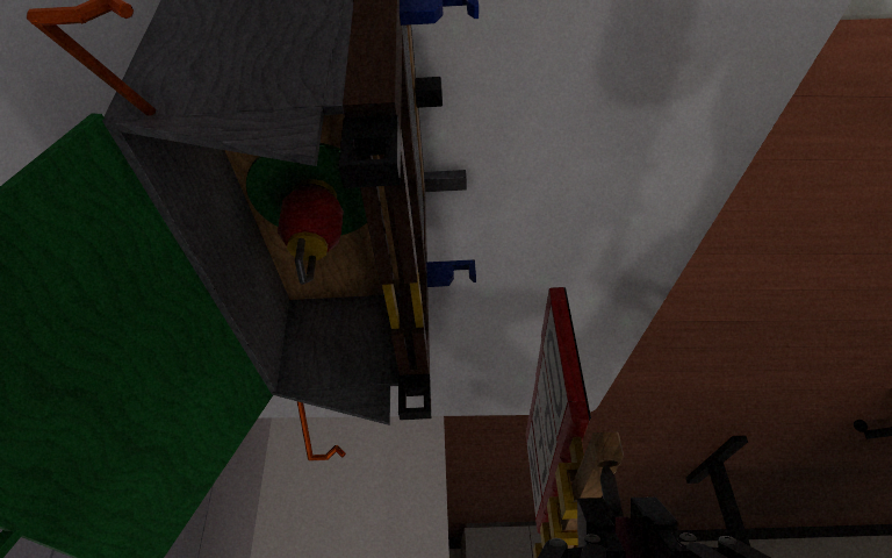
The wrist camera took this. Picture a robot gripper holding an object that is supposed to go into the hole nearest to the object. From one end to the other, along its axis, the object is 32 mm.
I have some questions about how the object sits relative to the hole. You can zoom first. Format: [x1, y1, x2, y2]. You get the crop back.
[550, 438, 670, 558]
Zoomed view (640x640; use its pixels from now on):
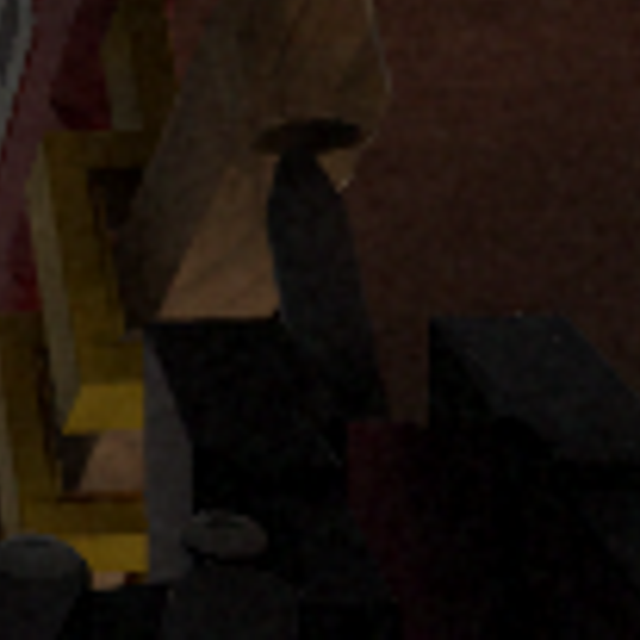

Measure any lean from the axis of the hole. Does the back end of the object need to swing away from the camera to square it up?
Yes

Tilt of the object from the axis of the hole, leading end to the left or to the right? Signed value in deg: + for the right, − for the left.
1
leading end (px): (294, 152)
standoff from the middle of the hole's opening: 1 mm
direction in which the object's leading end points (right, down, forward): [0.00, -0.75, 0.67]
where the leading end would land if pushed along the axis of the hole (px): (291, 138)
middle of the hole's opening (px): (305, 137)

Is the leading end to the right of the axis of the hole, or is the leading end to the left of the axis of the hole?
left

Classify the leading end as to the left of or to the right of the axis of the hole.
left
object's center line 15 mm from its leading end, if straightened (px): (343, 394)
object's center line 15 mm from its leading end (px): (339, 387)
